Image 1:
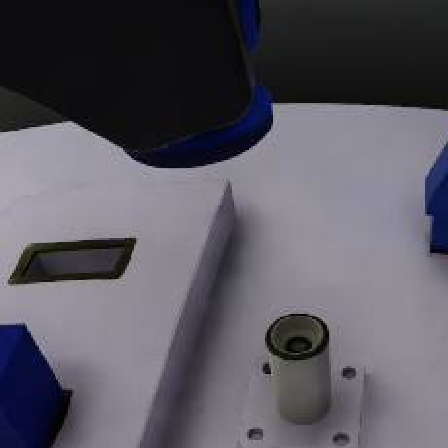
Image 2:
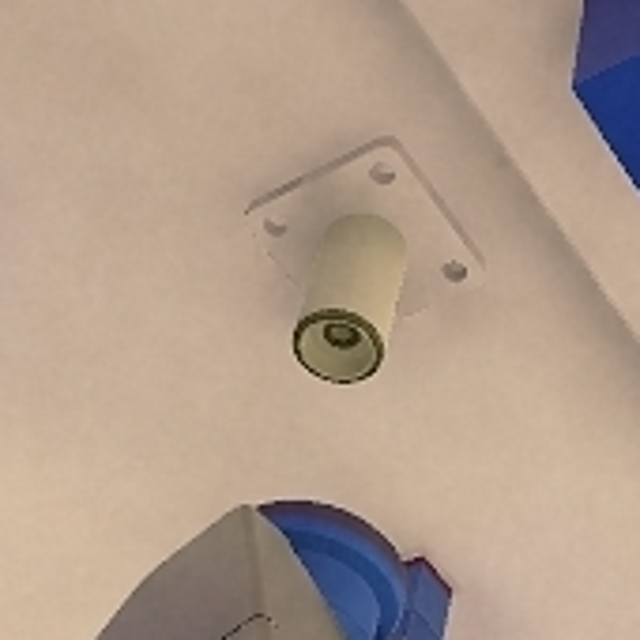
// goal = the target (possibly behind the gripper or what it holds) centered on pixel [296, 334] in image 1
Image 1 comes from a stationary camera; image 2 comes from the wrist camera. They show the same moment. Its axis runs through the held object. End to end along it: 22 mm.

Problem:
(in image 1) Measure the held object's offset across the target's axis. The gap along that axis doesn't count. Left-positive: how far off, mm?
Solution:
7 mm

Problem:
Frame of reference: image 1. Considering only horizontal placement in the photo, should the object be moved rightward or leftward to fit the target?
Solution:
It should be moved rightward.

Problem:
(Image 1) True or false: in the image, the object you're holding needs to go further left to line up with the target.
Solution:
False

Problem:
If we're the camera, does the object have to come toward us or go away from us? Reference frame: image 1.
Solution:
away from us
